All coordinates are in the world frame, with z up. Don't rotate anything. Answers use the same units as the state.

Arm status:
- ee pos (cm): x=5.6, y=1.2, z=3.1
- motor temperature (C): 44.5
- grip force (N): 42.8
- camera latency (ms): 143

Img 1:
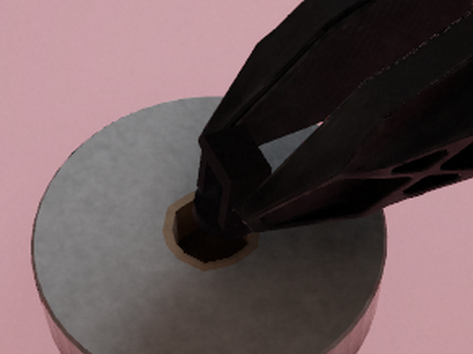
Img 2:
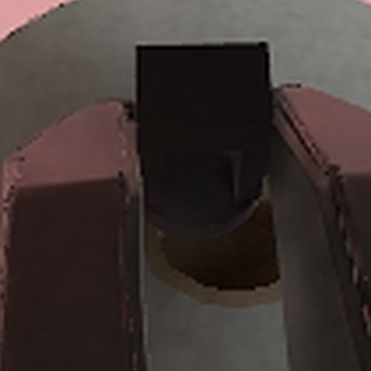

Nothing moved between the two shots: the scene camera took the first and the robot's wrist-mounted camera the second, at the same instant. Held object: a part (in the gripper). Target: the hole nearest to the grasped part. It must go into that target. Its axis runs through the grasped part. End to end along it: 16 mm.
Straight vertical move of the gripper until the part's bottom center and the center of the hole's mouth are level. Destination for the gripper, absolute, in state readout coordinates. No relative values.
x=5.6, y=1.2, z=2.2

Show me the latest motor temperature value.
44.5 C
